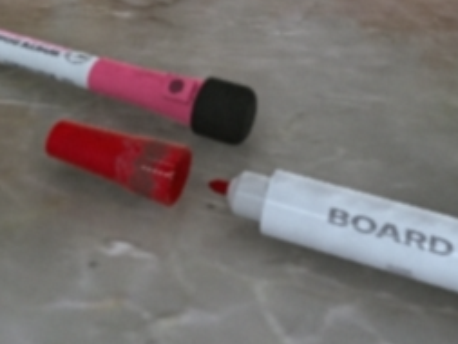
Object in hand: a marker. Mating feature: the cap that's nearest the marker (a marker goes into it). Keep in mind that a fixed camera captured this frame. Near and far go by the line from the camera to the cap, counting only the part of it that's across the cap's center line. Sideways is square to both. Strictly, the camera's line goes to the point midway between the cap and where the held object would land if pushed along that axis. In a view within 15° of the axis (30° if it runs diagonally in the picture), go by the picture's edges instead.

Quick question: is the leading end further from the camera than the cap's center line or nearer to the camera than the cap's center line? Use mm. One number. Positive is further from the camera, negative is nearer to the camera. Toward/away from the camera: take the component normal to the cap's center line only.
+0.4
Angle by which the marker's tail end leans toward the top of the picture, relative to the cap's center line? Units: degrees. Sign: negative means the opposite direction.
+1.6
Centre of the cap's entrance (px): [180, 177]
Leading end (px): [208, 183]
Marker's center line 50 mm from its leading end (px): [425, 245]
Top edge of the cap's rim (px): [189, 150]
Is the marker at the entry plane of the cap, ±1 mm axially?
No
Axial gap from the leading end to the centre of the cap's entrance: 6.8 mm
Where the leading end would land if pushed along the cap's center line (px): [181, 174]
